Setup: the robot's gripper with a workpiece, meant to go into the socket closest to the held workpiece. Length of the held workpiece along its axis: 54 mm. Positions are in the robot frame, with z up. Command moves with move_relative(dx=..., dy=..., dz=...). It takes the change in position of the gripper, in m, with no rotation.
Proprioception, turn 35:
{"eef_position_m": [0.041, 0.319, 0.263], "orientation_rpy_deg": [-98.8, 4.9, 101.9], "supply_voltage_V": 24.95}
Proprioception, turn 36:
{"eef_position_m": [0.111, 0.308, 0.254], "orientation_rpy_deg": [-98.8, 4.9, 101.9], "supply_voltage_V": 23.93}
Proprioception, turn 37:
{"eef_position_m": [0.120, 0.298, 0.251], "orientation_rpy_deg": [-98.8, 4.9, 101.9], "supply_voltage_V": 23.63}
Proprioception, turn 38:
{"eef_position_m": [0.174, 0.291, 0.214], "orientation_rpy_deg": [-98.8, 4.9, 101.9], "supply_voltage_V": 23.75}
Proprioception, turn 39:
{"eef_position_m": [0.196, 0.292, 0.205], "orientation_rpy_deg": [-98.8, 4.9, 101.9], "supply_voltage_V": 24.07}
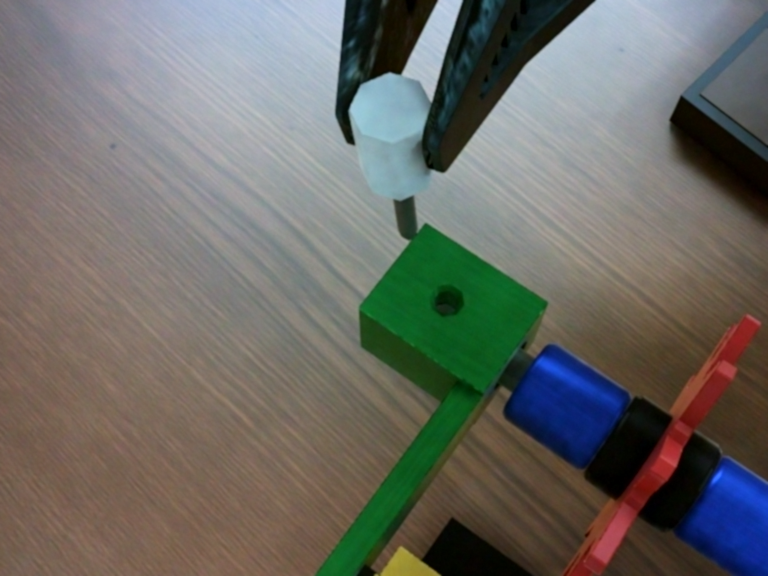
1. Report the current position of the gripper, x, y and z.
[0.196, 0.292, 0.205]
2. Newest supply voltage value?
24.07 V
